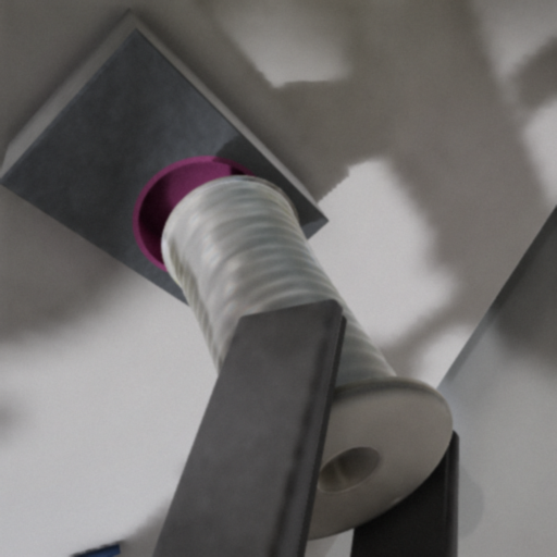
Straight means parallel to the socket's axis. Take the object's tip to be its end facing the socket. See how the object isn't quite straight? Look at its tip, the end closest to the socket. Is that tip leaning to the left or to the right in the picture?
Left

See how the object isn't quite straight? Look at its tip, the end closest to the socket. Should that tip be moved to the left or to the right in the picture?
Right

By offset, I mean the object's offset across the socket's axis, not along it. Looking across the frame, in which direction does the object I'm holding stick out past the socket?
To the right.

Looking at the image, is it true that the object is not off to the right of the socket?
No

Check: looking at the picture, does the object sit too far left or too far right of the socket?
Too far right

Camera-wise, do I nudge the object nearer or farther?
farther

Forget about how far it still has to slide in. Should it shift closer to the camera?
No

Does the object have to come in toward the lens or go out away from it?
out
